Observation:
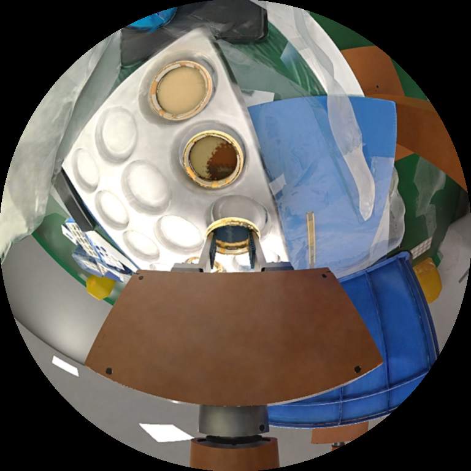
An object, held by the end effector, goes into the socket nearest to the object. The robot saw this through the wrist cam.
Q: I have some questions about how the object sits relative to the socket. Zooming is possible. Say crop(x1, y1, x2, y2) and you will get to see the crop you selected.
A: crop(170, 140, 300, 270)
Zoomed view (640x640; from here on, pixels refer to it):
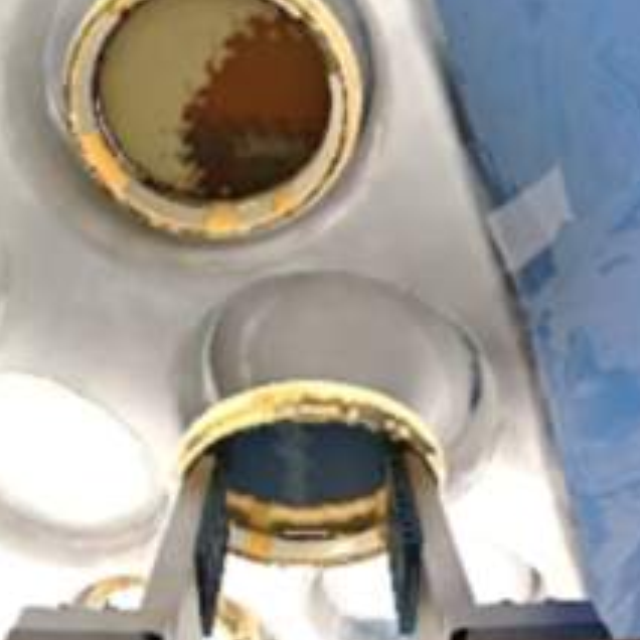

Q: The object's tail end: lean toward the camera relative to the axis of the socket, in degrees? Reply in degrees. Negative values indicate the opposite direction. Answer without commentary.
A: -9
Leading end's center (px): (308, 467)
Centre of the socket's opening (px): (334, 418)

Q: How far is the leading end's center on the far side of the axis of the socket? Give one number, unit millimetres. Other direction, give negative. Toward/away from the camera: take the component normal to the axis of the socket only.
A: 6.1

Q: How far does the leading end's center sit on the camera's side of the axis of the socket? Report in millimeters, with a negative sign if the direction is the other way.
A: -6.1

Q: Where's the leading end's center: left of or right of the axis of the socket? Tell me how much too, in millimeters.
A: Left, 4.5 mm

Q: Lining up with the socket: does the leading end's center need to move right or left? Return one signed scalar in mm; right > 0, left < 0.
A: 4.5
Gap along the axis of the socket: 13.2 mm
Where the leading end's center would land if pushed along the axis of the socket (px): (314, 432)
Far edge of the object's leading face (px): (295, 536)

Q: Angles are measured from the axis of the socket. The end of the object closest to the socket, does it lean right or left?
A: It leans left.
